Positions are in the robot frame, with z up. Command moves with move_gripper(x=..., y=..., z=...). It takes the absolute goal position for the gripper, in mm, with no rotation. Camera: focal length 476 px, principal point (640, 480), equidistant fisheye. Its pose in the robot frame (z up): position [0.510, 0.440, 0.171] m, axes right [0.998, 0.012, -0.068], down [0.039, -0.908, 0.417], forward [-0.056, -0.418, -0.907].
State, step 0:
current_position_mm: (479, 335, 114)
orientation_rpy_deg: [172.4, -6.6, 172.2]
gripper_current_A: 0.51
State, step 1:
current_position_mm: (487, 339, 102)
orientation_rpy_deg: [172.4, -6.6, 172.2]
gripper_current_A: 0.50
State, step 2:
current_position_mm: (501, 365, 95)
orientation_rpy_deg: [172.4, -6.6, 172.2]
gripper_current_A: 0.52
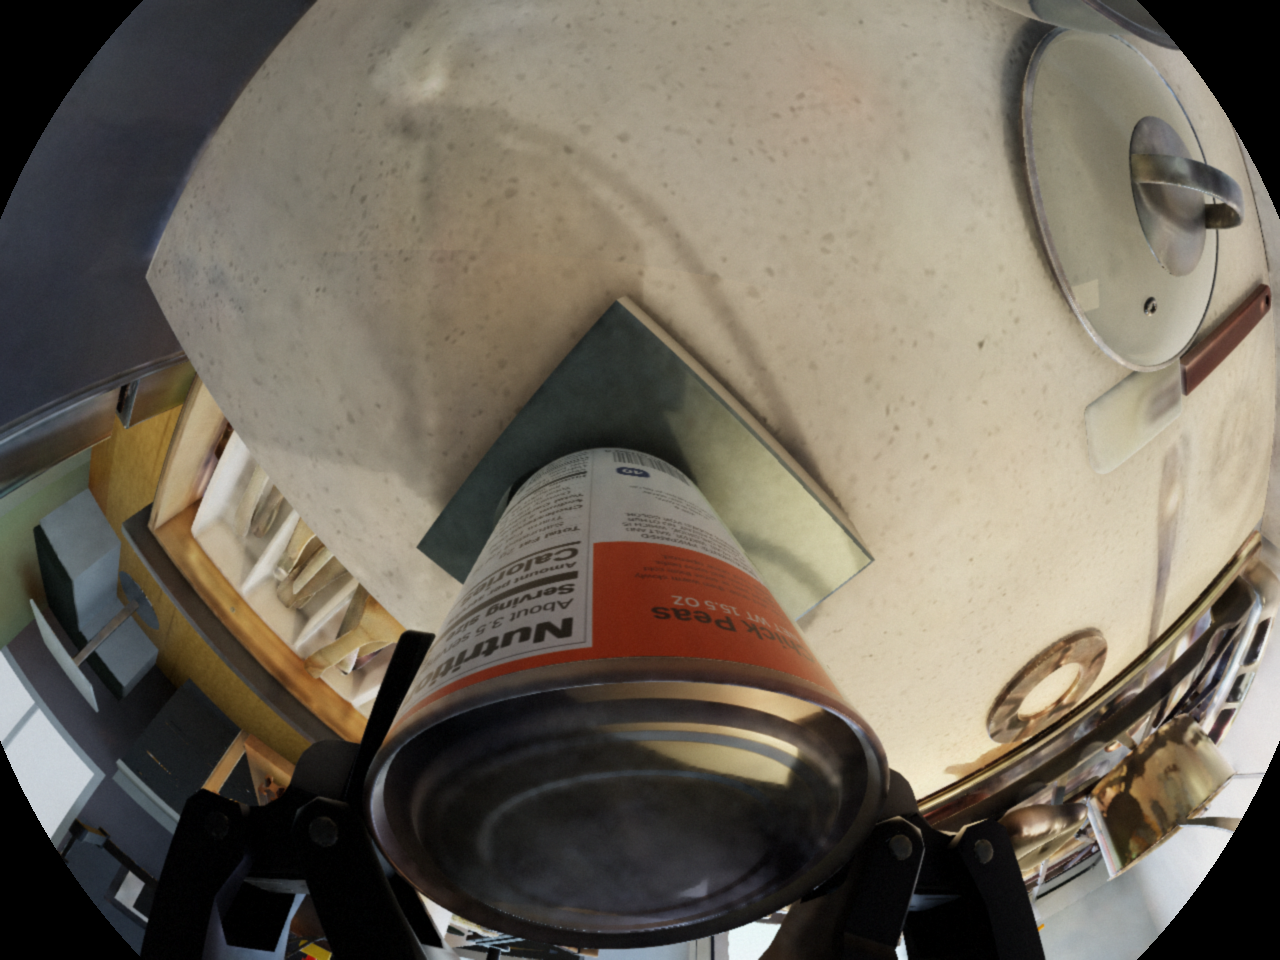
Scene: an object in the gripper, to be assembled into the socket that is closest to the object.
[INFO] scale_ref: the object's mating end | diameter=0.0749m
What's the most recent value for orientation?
[172.4, -6.6, 172.2]

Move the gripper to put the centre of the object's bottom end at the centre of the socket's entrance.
move_gripper(x=493, y=359, z=85)

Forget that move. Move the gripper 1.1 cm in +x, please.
move_gripper(x=512, y=365, z=95)

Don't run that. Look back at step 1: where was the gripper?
(487, 339, 102)
